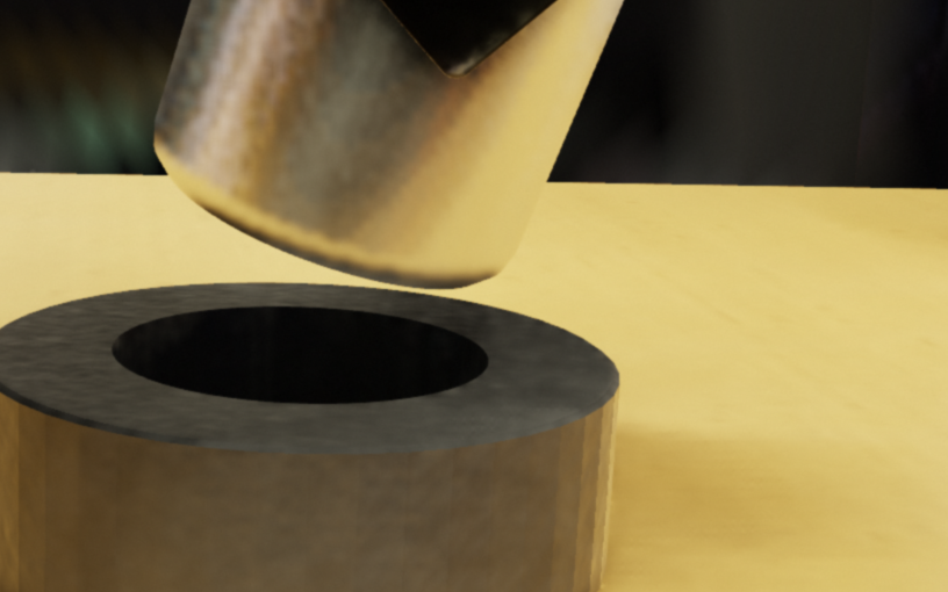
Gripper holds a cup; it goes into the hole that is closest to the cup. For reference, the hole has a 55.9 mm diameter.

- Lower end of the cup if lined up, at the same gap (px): (306, 202)
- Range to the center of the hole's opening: 24.7 cm
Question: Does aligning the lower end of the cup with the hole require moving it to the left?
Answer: Yes
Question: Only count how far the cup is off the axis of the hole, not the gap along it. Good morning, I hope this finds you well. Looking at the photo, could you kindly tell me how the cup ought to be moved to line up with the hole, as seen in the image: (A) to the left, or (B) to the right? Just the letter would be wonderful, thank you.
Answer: A
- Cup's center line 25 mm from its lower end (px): (385, 50)
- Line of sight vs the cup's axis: 73.4 degrees
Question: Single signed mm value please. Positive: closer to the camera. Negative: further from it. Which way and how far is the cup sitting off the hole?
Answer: 11
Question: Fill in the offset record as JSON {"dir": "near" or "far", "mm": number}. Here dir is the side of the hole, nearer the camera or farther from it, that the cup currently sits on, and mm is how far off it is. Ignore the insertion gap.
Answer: {"dir": "near", "mm": 11}
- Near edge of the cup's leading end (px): (317, 272)
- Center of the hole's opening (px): (301, 349)
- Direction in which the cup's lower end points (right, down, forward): [-0.34, 0.89, 0.29]
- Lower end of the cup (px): (325, 216)
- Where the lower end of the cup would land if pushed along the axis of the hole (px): (319, 370)
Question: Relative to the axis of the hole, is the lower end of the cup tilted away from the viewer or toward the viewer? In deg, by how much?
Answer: Away, 7.4 degrees
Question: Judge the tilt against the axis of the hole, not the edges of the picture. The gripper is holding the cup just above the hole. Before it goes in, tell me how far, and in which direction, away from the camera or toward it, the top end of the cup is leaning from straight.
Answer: 7.4 degrees, toward the camera
